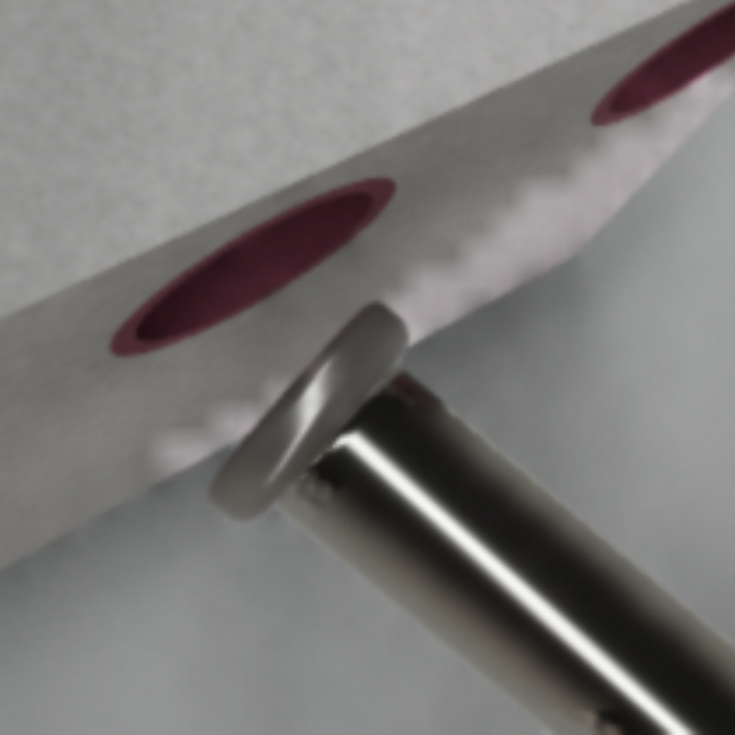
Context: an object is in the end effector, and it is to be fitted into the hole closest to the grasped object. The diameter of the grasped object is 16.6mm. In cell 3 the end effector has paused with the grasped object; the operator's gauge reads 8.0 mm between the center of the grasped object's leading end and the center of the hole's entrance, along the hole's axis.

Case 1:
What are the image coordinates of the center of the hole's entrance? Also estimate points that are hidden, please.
(257, 267)
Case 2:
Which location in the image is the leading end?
(288, 394)
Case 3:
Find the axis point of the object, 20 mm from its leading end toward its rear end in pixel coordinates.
(521, 587)
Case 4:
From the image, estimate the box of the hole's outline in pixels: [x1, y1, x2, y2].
[135, 192, 372, 341]
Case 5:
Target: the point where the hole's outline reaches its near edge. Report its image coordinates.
(242, 241)
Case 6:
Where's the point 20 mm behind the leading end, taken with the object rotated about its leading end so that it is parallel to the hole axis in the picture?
(450, 656)
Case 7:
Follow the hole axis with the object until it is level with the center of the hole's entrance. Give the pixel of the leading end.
(225, 292)
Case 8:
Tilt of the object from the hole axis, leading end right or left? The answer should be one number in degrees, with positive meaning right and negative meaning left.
-18
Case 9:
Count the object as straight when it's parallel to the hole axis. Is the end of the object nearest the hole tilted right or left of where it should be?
left
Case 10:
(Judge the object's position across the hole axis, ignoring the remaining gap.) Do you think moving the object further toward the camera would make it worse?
No
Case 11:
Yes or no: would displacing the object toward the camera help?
Yes
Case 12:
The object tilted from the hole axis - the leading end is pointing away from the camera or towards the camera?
towards
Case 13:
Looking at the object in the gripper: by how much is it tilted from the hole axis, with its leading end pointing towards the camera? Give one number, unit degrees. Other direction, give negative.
7
